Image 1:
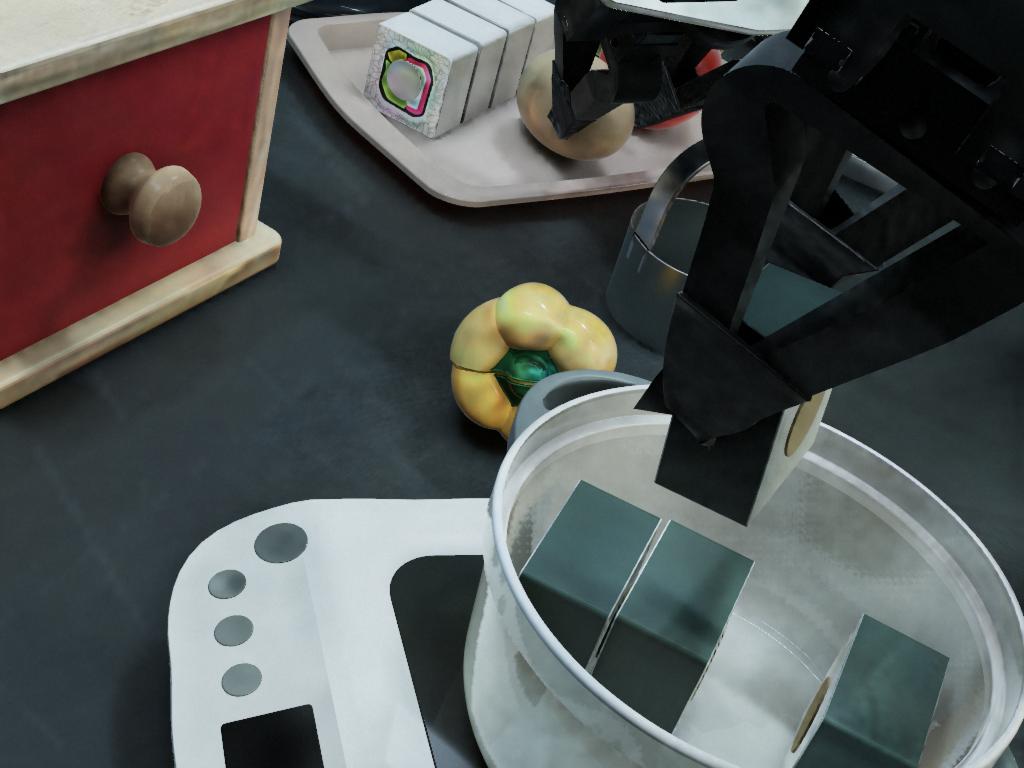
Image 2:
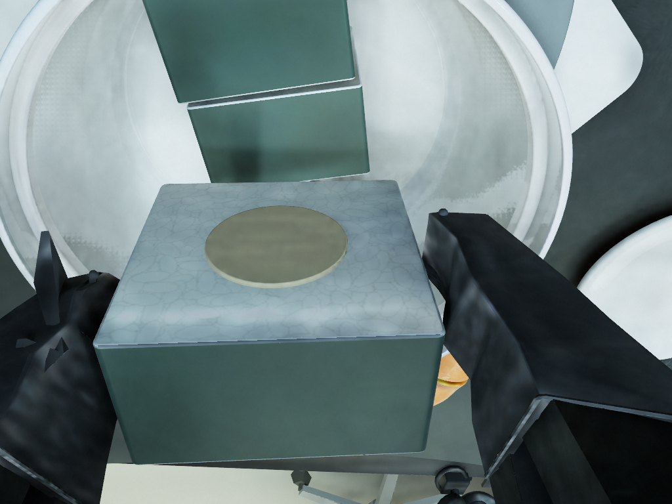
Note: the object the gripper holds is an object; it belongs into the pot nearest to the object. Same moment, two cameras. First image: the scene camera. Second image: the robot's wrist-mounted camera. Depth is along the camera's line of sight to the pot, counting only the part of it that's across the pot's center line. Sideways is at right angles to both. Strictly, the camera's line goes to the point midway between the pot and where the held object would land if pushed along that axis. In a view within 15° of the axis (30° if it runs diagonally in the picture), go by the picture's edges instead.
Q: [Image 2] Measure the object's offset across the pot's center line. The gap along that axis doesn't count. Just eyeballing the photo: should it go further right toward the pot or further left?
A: It should go further right.

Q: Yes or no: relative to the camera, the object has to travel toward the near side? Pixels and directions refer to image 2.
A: No

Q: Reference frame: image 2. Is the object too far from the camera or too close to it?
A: Too close to the camera, by 13.7 mm.

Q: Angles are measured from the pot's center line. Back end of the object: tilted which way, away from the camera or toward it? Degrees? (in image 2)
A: Toward the camera, 6°

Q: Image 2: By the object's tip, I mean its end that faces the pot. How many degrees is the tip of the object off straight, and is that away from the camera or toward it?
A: 6°, away from the camera

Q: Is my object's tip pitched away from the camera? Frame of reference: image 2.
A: Yes.

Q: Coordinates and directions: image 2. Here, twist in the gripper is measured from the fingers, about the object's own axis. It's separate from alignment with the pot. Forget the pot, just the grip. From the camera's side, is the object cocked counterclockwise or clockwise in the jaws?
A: clockwise

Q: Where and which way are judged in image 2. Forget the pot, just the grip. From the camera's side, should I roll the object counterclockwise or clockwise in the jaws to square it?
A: counterclockwise
